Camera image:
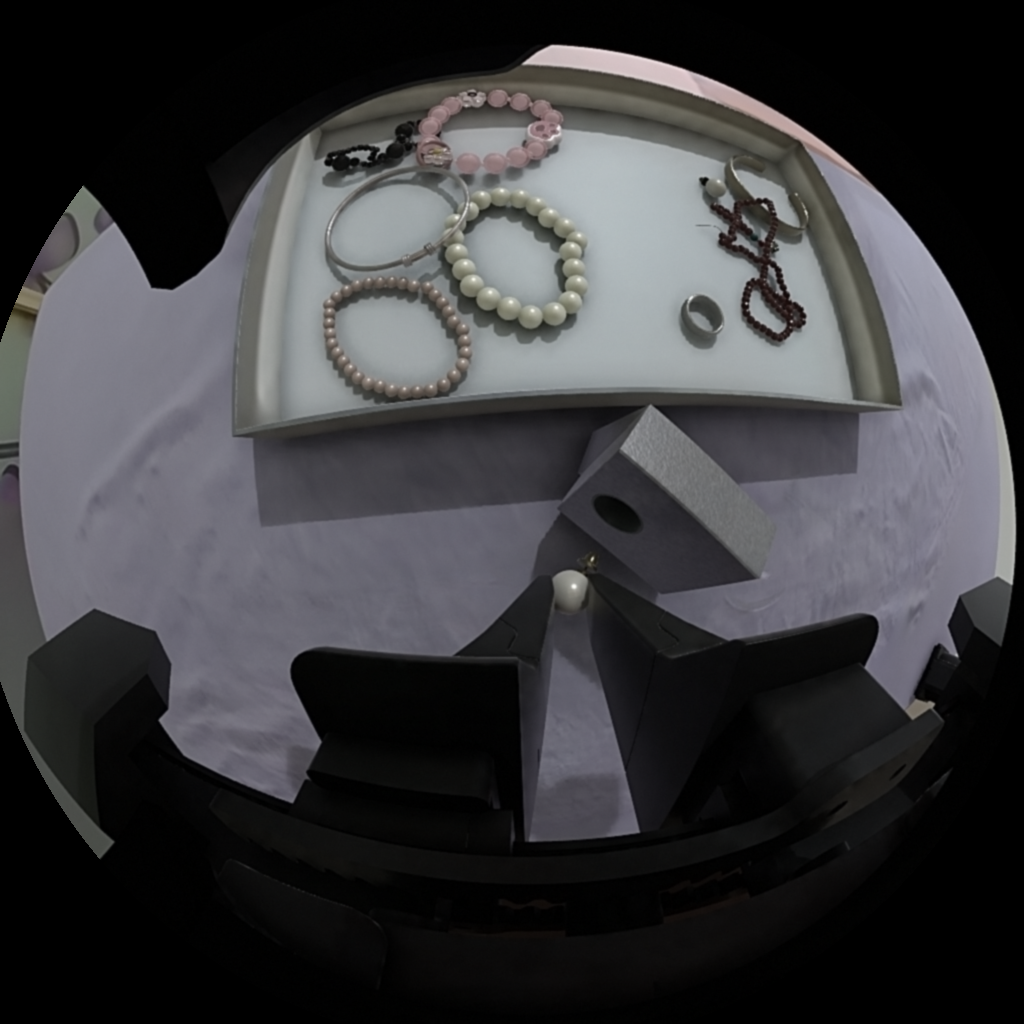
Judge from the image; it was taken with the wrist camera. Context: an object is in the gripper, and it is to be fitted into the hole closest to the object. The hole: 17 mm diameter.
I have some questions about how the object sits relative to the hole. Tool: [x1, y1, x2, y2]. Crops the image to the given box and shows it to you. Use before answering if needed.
[510, 470, 700, 660]
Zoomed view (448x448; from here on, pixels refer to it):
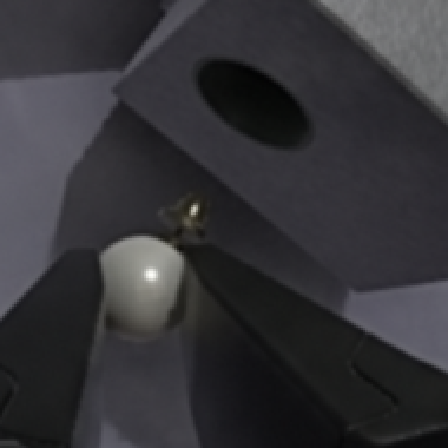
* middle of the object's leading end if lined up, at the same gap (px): (196, 189)
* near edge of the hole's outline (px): (269, 77)
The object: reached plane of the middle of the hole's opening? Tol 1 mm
no
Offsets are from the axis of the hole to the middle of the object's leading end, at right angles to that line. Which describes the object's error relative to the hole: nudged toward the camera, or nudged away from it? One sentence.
It's nudged away from the camera.
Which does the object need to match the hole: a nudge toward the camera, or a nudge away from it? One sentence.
It needs a nudge toward the camera.
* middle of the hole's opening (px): (252, 105)
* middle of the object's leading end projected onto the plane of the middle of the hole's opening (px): (256, 113)
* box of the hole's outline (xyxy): [197, 60, 308, 147]
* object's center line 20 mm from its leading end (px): (113, 328)
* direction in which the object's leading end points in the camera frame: [0.58, -0.78, 0.22]
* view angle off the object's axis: 75 degrees
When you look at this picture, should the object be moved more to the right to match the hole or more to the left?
left
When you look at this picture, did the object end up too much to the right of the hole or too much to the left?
right
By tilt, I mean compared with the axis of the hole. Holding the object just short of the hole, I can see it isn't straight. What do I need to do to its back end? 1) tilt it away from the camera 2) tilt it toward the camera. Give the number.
2
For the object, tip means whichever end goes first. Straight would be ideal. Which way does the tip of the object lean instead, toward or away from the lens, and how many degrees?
Toward the lens, 7°
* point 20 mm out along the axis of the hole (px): (172, 225)
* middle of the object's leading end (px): (201, 197)
